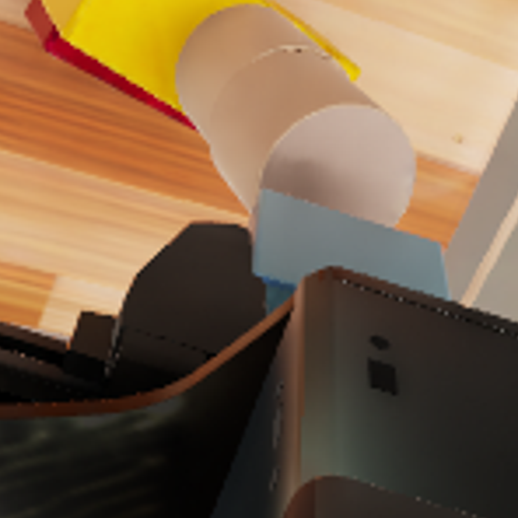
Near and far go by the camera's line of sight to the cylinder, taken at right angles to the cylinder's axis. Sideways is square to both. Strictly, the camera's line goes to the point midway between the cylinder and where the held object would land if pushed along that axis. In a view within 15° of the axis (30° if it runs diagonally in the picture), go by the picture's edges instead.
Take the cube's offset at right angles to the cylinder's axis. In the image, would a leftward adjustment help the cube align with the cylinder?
No
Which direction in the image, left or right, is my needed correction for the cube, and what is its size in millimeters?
Right, 14 mm
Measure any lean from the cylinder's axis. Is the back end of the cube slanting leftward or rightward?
It slants leftward.
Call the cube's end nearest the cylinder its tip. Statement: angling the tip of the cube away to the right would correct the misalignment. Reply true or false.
false
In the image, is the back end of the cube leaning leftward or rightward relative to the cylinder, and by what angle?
Leftward, 16°
